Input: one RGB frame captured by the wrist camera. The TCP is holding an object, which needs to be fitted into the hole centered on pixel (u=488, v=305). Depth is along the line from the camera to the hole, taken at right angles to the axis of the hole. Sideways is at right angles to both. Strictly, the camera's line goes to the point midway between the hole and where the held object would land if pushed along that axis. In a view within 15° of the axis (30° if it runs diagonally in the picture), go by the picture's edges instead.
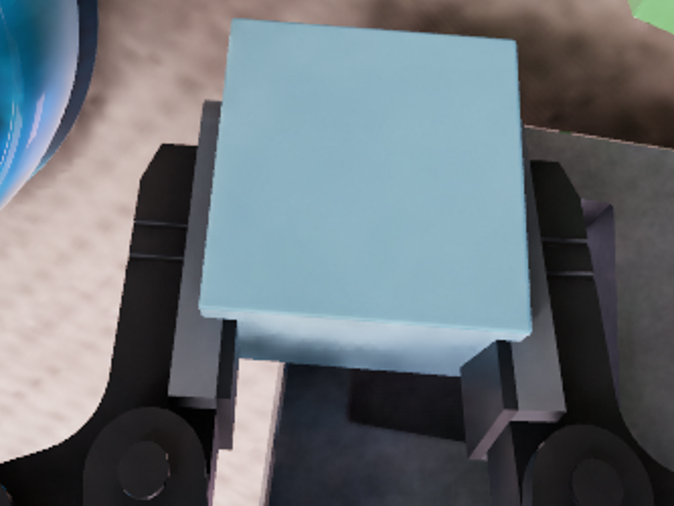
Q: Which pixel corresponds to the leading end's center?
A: (347, 239)
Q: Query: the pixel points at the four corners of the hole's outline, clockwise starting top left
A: (373, 164), (614, 204), (622, 469), (345, 421)
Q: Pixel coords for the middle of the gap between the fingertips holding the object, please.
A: (355, 182)
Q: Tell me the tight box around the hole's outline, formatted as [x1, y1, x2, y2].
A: [345, 164, 622, 469]
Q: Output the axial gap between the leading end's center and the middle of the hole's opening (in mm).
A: 4
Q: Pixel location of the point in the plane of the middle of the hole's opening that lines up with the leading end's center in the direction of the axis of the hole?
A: (344, 246)
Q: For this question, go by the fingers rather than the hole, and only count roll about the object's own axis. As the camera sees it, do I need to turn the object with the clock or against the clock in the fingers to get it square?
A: against
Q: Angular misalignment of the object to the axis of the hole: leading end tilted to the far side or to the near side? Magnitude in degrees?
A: 3° to the far side
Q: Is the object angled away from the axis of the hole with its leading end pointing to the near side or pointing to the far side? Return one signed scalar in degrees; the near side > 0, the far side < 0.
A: -3
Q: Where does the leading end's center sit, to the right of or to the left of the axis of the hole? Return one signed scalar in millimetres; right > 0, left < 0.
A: -22
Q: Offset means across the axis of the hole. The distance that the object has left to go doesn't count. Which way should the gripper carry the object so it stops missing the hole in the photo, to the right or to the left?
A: It should carry it to the right.
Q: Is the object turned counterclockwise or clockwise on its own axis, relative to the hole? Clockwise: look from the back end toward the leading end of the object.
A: Counterclockwise
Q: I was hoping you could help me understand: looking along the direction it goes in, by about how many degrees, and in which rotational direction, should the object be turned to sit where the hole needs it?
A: 5° clockwise
